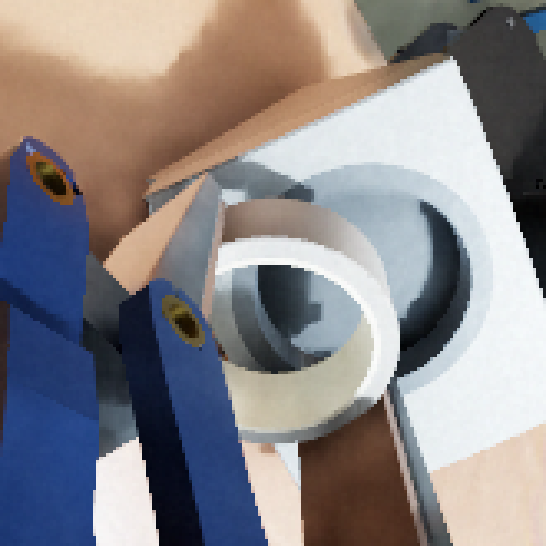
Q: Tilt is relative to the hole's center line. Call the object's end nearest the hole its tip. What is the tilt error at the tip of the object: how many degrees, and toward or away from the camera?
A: 6° toward the camera

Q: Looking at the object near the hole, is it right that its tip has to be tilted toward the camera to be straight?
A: No

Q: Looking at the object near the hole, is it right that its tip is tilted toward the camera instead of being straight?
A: Yes

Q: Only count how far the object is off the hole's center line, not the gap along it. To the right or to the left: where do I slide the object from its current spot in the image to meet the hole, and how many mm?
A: To the right, 18.8 mm

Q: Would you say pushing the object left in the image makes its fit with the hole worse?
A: Yes

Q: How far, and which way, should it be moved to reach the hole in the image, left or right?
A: 18.8 mm right

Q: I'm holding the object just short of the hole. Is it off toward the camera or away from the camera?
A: It's off toward the camera.
